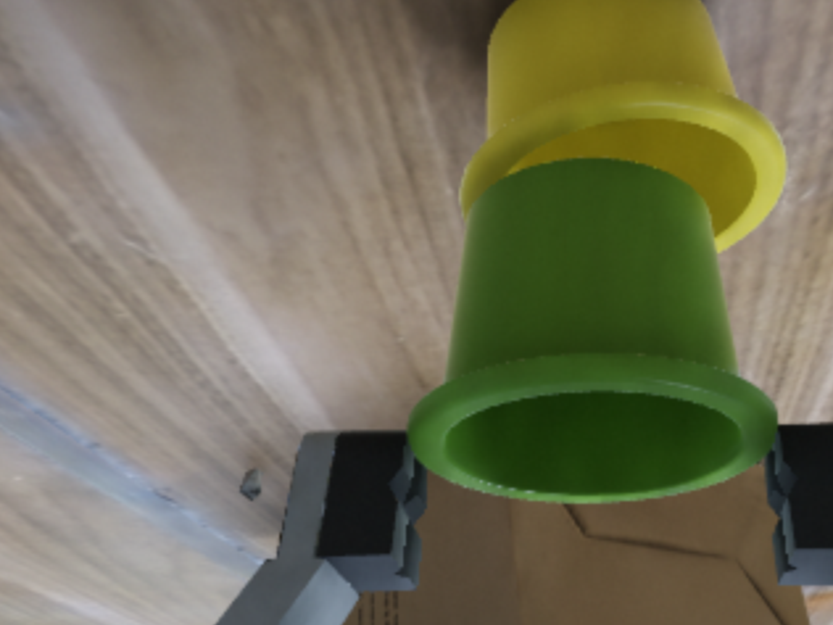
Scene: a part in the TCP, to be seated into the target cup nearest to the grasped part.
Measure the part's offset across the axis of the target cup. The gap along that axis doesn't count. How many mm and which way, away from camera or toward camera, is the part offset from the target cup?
3.5 mm toward the camera.

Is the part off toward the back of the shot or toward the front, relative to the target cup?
Toward the front

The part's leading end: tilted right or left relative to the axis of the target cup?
Right

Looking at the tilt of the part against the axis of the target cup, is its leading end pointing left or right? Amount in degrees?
5° right

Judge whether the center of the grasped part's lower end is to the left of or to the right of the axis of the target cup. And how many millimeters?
6.6 mm left

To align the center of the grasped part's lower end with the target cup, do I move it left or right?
Right

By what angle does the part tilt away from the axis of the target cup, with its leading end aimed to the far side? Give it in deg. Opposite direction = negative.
1

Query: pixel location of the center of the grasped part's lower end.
(588, 227)

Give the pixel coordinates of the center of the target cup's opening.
(625, 204)

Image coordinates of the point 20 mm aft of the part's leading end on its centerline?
(591, 341)

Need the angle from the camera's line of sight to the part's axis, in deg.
58

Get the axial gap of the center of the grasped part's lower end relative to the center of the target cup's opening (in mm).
5.6

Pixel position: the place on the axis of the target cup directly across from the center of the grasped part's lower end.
(630, 233)

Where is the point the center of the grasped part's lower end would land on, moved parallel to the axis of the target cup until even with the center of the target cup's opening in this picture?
(584, 198)
